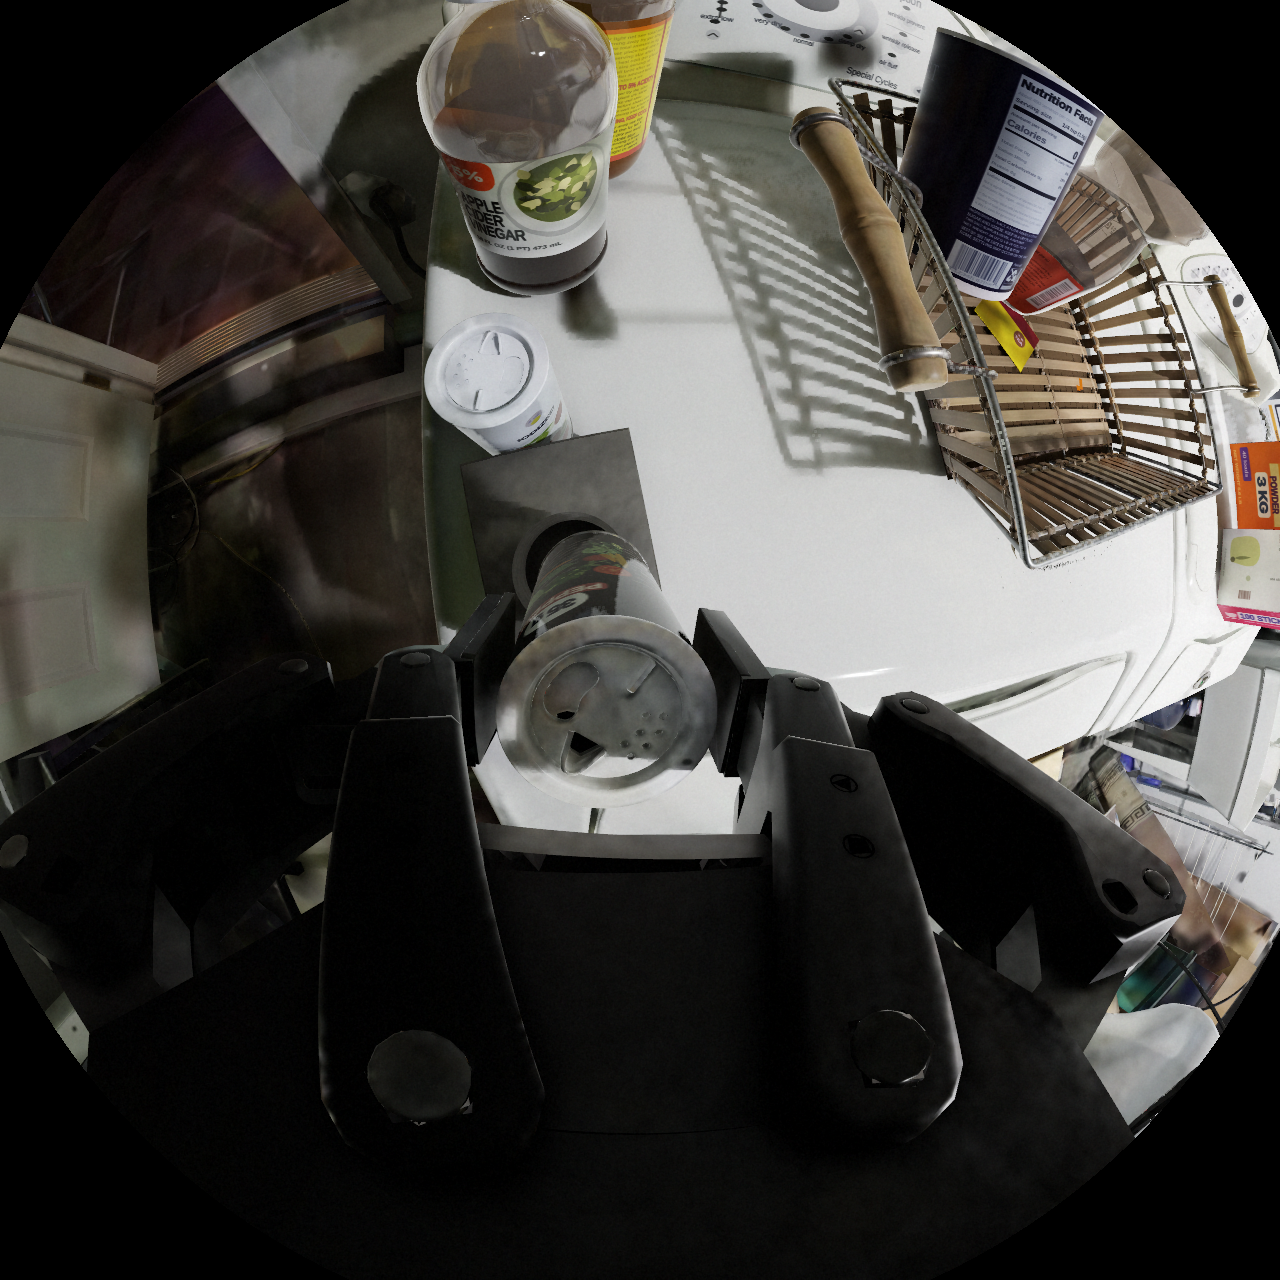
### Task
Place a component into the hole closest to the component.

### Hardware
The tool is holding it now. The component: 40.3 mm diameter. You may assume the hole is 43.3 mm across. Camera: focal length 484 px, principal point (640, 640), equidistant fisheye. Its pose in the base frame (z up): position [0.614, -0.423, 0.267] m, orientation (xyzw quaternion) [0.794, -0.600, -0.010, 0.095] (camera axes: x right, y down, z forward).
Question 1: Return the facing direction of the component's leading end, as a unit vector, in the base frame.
[0.20, 0.08, -0.98]

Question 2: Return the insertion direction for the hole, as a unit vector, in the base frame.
[0.00, 0.00, -1.00]

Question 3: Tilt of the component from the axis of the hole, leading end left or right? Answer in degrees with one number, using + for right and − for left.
-1

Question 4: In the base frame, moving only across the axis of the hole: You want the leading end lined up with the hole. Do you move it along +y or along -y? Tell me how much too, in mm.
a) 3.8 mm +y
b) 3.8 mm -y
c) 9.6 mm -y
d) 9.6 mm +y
d

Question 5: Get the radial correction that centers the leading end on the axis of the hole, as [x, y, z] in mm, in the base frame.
[2.9, 9.6, 0.0]

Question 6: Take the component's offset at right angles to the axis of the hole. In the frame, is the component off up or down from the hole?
down

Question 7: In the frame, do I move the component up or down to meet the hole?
up

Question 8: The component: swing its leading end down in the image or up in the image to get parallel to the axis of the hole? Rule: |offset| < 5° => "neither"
down

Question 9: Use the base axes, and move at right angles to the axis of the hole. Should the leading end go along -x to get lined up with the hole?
no

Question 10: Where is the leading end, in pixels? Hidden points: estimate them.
(594, 586)

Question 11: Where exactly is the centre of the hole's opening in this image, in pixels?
(570, 570)

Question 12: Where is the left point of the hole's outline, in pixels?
(512, 572)

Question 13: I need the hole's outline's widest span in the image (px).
119

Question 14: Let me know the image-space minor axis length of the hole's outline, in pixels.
117

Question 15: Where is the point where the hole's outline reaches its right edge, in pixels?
(630, 570)

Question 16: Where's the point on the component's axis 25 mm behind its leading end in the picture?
(596, 608)

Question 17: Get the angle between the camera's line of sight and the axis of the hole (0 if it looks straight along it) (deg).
3

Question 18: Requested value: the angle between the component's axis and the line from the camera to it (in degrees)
15

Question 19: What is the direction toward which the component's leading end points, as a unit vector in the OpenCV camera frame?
[-0.11, -0.37, 0.92]

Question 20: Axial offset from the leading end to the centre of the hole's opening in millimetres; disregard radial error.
Can't tell exactly from nearly end-on: roughly 1 to 20 mm. A side view would settle it.

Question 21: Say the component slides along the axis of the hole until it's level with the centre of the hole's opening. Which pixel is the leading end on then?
(594, 585)

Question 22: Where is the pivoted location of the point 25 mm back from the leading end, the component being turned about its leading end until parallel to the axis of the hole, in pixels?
(594, 591)
